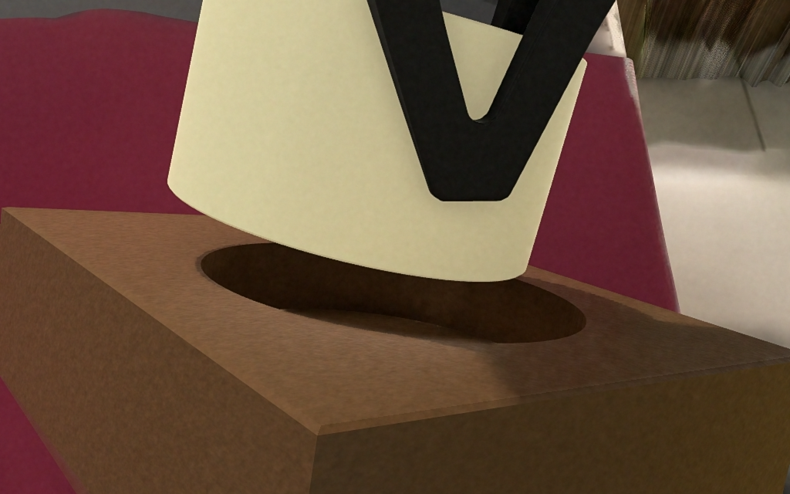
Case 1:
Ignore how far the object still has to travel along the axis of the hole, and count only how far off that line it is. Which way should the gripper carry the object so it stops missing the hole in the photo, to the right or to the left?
It should carry it to the right.

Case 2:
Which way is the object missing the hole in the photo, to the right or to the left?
It's missing it to the left.

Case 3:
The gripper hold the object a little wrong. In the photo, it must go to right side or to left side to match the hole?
Right side

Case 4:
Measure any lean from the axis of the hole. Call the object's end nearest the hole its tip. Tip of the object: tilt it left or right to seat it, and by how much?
Right by 6°

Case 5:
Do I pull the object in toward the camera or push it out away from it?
Pull it in toward the camera, 2.8 mm.

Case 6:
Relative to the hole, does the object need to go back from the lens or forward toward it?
Forward toward the lens, 2.8 mm.

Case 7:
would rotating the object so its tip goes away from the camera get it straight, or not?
no

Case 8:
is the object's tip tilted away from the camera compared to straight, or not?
yes
